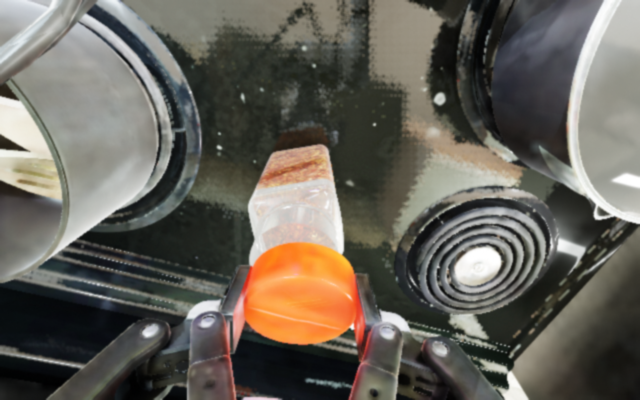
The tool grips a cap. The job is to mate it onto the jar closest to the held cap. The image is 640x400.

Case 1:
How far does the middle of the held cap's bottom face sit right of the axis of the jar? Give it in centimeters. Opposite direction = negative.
0.51

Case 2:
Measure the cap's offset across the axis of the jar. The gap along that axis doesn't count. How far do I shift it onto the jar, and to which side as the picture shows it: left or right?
5.1 mm to the left

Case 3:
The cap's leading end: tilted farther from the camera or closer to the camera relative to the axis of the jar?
Closer

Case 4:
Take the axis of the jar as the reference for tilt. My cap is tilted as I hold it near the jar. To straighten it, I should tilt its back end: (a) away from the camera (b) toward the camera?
b

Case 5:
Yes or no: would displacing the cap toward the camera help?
Yes

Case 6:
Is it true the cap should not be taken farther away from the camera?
Yes
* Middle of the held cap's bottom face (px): (302, 278)
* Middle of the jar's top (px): (294, 262)
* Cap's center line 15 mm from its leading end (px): (300, 302)
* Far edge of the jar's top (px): (292, 297)
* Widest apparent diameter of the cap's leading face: 103 px
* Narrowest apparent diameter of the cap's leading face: 67 px
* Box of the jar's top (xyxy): [249, 223, 339, 296]
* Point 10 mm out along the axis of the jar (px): (293, 274)
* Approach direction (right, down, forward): [-0.02, -0.42, 0.91]
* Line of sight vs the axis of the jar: 37°
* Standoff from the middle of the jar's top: 0.78 cm
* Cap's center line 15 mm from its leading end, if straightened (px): (301, 299)
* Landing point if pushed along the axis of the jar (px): (303, 269)
